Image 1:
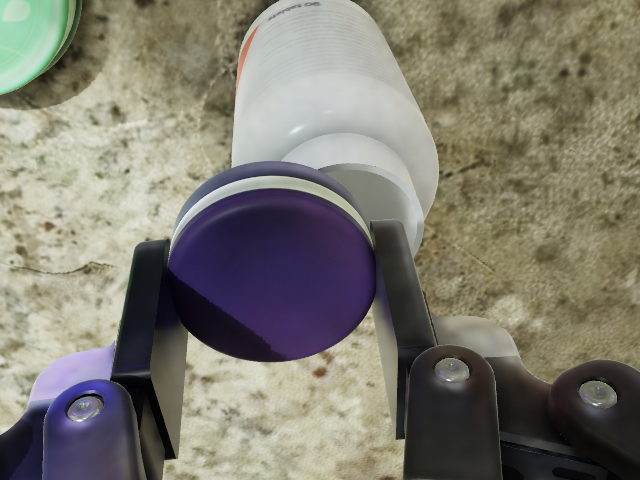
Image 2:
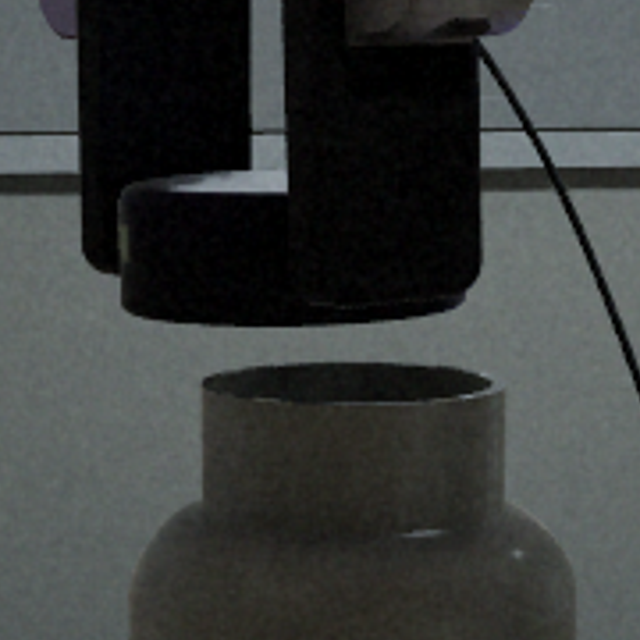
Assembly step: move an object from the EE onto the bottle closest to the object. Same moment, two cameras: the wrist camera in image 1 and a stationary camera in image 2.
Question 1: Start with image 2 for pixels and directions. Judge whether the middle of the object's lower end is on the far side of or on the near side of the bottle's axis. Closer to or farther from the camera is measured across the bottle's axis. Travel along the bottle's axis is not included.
Far side

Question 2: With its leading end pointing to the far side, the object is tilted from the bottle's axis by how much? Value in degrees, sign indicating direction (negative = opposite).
1

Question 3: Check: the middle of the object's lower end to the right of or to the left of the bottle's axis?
Left
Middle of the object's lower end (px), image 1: (272, 246)
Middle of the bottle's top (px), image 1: (345, 233)
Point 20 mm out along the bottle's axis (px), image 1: (357, 290)
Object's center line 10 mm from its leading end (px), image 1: (273, 276)
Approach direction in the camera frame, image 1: [-0.08, -0.56, 0.83]
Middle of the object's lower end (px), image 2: (293, 305)
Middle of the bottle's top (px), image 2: (353, 382)
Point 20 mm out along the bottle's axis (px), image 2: (354, 201)
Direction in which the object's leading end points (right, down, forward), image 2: [0.02, 0.98, 0.21]
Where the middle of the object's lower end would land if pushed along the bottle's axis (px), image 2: (293, 364)
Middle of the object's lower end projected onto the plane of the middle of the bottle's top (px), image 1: (271, 227)

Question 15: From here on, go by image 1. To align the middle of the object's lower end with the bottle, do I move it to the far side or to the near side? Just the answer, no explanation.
Far side

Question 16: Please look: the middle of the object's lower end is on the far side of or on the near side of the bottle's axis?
Near side
